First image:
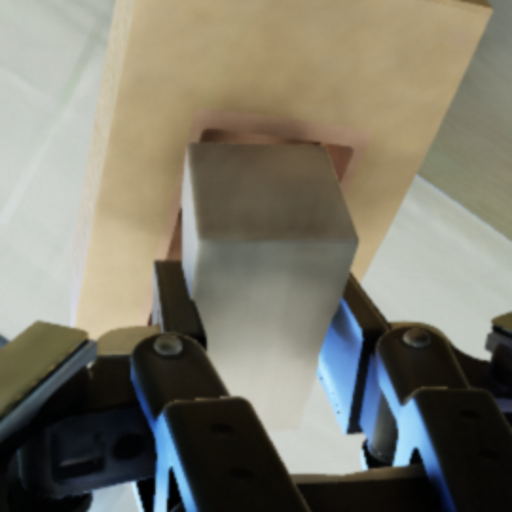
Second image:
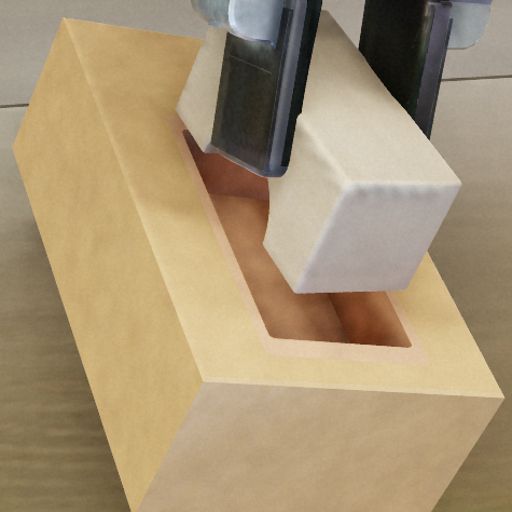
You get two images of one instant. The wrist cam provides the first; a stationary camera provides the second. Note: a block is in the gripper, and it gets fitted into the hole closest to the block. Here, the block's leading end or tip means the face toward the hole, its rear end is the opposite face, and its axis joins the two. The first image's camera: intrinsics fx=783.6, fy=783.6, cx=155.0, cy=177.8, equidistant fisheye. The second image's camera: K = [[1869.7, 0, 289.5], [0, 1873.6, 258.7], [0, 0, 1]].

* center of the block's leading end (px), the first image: x=239, y=252
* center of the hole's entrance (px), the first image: x=241, y=247
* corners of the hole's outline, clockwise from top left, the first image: x=203, y=127, x=355, y=147, x=270, y=337, x=145, y=328
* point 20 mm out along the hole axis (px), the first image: x=253, y=312
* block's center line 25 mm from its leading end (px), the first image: x=254, y=336
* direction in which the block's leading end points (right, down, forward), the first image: [-0.05, -0.62, 0.78]
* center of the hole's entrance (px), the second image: x=293, y=234
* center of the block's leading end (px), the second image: x=287, y=198
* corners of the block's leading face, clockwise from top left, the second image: x=172, y=109, x=281, y=113, x=407, y=291, x=292, y=295
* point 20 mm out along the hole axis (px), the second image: x=329, y=164
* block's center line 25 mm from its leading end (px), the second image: x=330, y=105
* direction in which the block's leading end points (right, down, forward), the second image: [-0.36, 0.75, 0.55]
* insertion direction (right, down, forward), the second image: [-0.38, 0.73, 0.57]
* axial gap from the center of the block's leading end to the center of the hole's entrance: 6.2 mm
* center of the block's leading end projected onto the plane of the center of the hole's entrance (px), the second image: x=276, y=219
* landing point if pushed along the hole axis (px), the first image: x=235, y=232
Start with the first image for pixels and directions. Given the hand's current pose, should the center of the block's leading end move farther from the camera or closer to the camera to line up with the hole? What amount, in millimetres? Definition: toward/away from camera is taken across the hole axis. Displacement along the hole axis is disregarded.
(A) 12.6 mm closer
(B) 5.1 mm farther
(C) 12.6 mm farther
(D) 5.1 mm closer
B
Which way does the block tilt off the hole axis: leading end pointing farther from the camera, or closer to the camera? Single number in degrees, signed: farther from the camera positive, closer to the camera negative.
2.1
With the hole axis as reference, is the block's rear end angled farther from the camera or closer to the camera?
closer
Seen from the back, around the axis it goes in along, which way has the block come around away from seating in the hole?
Counterclockwise
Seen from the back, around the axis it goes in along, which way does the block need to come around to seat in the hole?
Clockwise
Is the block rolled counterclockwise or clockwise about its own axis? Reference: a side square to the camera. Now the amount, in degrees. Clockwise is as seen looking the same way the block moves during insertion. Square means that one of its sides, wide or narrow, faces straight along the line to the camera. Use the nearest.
clockwise, 14.6°
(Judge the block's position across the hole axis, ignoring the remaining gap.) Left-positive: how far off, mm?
0.8 mm
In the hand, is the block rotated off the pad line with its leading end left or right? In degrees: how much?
left, 0.1°
